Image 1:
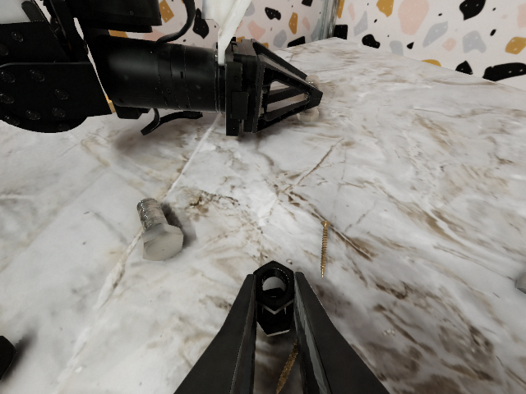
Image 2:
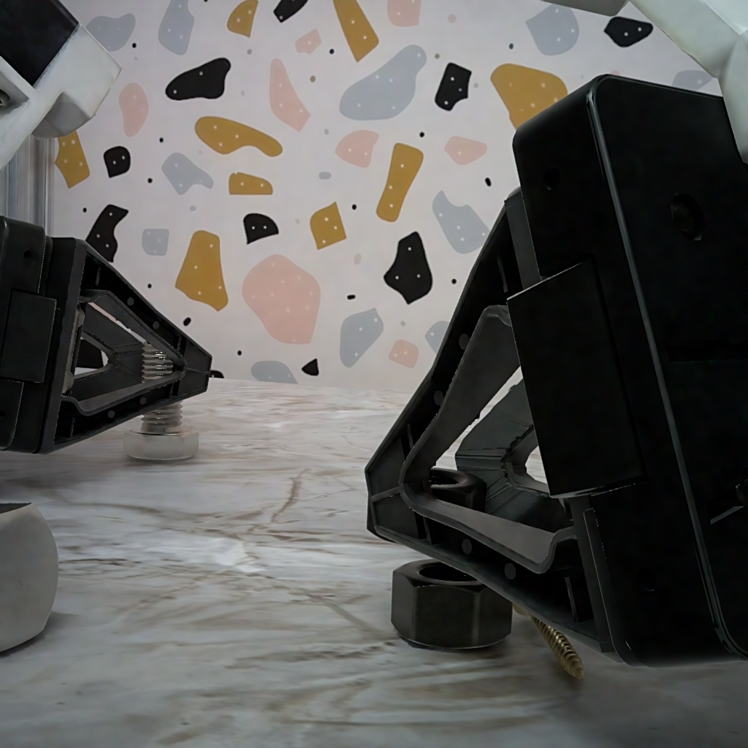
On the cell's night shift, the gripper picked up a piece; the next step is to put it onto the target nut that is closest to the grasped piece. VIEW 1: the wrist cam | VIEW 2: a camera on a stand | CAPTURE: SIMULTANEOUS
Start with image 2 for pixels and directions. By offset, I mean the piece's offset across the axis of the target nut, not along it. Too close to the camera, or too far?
Too far.

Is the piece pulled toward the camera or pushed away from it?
pushed

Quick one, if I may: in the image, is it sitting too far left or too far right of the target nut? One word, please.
left

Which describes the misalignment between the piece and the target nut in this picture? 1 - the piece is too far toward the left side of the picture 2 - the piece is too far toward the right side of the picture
1

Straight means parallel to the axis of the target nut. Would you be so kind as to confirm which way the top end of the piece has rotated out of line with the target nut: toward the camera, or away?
Toward

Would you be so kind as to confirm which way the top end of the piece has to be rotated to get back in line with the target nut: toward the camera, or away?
Away
